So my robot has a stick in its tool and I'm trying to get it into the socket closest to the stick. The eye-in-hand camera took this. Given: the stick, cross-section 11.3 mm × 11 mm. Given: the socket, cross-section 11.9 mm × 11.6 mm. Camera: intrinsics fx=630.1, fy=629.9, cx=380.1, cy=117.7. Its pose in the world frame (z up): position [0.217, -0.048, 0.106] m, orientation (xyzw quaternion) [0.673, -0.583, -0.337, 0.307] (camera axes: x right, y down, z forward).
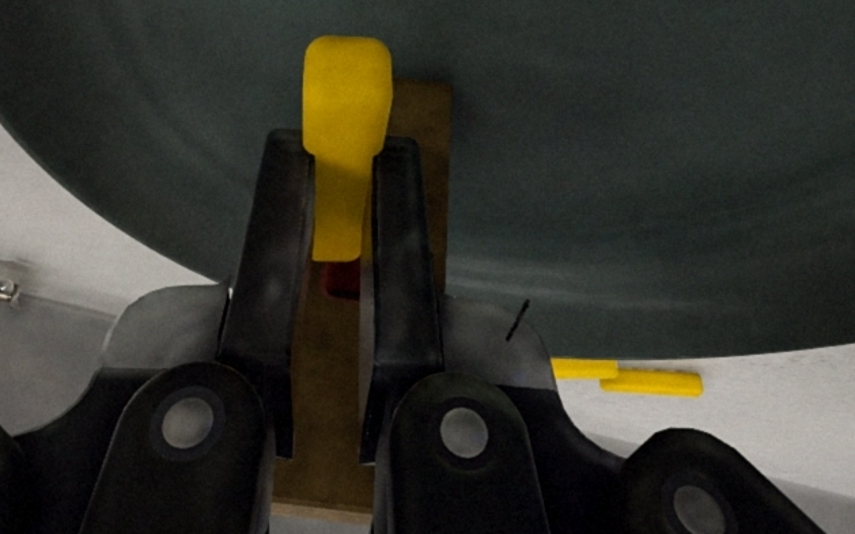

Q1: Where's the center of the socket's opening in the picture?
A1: (354, 270)
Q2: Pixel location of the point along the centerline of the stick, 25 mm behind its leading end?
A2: (339, 173)
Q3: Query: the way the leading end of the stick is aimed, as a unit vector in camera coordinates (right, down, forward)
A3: [-0.10, 0.56, 0.82]
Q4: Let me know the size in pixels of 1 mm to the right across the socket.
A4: 4.9
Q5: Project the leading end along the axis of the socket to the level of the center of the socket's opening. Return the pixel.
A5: (331, 260)
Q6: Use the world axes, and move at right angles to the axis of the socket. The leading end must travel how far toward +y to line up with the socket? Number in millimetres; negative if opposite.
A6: -5
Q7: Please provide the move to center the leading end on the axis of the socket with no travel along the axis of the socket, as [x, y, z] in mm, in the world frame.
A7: [0.0, -4.9, 1.6]
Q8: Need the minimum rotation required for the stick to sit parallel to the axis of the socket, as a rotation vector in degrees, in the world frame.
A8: [0, 1, 0]
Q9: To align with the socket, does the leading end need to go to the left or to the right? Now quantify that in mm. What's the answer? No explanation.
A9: 5 mm right
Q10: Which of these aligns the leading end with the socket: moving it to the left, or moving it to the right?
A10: right
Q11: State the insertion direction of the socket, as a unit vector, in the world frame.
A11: [-1.00, 0.00, 0.00]
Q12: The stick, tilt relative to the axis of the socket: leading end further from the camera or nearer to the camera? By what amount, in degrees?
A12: 1° further
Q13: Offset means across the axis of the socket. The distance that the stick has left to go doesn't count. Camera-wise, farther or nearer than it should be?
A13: Farther
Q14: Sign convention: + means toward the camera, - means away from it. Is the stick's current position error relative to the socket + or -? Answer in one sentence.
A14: The error is -.
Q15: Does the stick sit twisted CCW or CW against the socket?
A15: It sits twisted 7° CCW.
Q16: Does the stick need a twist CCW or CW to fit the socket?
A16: It needs a 7° twist CW.
